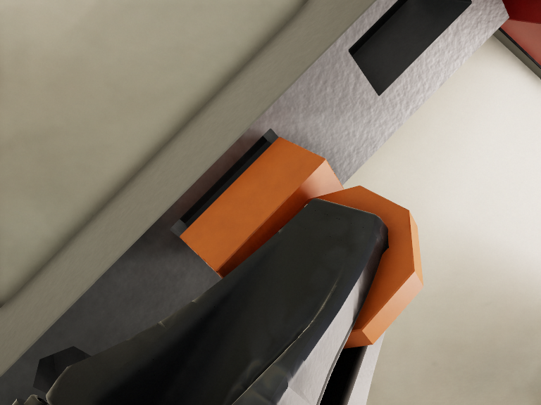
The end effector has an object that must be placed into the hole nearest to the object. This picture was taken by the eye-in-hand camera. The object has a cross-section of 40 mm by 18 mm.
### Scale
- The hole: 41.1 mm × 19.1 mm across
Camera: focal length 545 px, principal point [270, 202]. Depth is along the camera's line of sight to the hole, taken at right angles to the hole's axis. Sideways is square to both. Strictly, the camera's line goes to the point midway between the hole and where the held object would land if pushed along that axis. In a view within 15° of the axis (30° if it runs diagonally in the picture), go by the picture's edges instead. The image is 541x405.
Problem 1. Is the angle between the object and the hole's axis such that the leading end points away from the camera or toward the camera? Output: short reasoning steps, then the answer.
Leading end at [246, 204]
50 mm back along its center line: [364, 287]
If it were straight, that would be at [333, 295]
The difference has a component of 18.2 px away from the camera
At about 3.24 px/mm, that's 18.2 / 3.24 = 5.6 mm
Its rear end leans asin(5.6 / 50) = 6° that way, so its leading end points toward the camera
Answer: Toward
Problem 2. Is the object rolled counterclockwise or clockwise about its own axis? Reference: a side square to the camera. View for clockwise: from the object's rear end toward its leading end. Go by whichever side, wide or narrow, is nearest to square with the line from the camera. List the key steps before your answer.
Across its leading end, its midline runs from [197, 254] to [293, 156]
Square to the camera, that would run from [206, 261] to [285, 148]
So it's rolled about 12° clockwise
Answer: Clockwise
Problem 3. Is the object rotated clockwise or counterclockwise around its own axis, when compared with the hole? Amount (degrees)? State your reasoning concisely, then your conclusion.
Across its leading end, its midline runs from [197, 254] to [293, 156]
Matched to the hole, that would run from [200, 257] to [290, 153]
So it's rolled about 5° clockwise
Answer: Clockwise, 5 degrees
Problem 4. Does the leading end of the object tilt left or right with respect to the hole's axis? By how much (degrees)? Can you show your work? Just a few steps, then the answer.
Leading end at [246, 204]
50 mm back along its center line: [364, 287]
If it were straight, that would be at [333, 295]
The difference has a component of 28.6 px right
At about 4.6 px/mm, that's 28.6 / 4.6 = 6.2 mm
Its rear end leans asin(6.2 / 50) = 7° that way, so its leading end points left
Answer: Left, 7 degrees
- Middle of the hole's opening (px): [240, 198]
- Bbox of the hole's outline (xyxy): [169, 127, 306, 264]
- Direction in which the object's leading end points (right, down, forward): [-0.55, -0.36, 0.75]
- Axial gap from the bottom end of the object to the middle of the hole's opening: 4.6 mm
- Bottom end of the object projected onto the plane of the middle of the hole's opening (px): [240, 198]
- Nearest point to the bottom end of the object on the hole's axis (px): [246, 204]
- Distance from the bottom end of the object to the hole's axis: 0.0 mm
